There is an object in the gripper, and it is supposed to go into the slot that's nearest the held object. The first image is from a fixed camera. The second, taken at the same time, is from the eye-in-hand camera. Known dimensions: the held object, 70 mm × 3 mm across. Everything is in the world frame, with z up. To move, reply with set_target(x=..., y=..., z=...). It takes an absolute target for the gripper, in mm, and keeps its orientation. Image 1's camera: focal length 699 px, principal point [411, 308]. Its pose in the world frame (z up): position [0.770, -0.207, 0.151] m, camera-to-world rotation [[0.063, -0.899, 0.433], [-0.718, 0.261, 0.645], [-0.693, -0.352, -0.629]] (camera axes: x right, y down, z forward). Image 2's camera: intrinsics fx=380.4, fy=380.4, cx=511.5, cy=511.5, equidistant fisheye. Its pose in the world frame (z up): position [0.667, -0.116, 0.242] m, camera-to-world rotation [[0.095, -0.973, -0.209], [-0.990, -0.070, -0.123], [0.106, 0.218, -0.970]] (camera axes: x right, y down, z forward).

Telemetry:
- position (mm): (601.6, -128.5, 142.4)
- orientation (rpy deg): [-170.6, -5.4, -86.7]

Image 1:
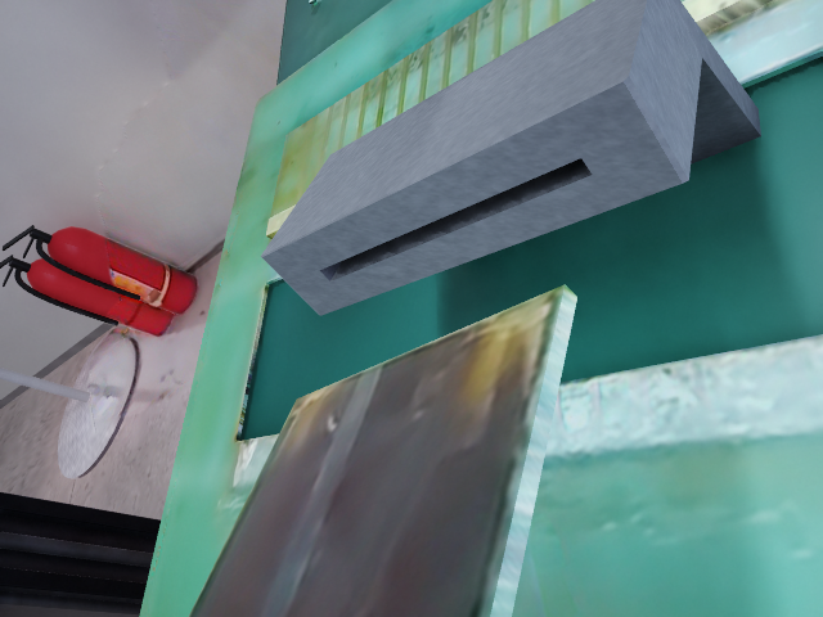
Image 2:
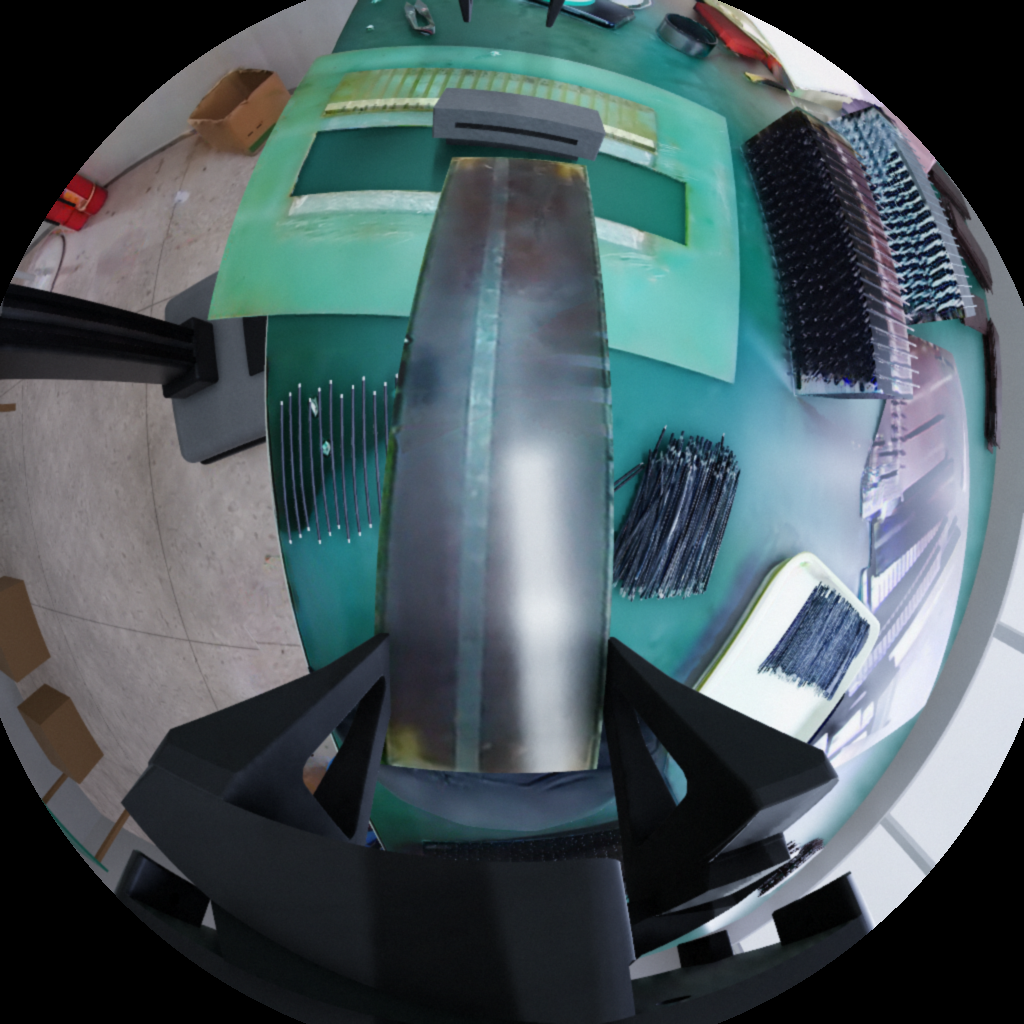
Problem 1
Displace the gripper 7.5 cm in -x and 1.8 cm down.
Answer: set_target(x=526.6, y=-128.5, z=124.4)
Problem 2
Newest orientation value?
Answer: [-170.6, -5.4, -86.7]
